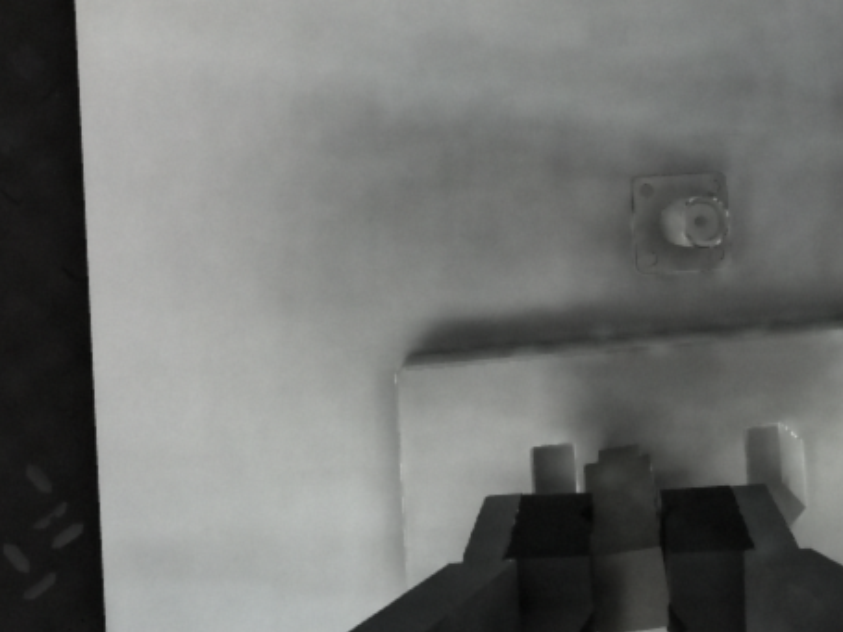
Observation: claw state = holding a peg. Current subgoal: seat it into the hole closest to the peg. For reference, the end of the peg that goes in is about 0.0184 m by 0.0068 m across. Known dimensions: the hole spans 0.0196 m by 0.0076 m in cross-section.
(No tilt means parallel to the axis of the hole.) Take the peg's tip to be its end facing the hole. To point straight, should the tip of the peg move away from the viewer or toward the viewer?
toward
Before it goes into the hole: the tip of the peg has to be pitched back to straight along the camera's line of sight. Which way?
Toward the lens
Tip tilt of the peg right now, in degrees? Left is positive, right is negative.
-7°
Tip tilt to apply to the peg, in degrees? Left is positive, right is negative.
+7°
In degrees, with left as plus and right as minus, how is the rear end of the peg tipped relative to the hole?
+7°
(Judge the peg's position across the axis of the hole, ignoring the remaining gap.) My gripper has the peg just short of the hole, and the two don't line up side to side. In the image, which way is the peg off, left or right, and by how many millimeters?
Right, 11.5 mm
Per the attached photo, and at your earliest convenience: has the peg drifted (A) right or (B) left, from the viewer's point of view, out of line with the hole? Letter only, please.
A
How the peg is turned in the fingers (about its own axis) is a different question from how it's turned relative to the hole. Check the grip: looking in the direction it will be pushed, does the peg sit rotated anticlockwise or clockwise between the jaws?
It sits rotated anticlockwise between the jaws.
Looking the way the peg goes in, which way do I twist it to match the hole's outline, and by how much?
Clockwise, 6°
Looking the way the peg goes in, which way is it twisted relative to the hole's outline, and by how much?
Counterclockwise, 6°
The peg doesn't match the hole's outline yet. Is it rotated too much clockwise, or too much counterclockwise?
It's rotated too much counterclockwise.
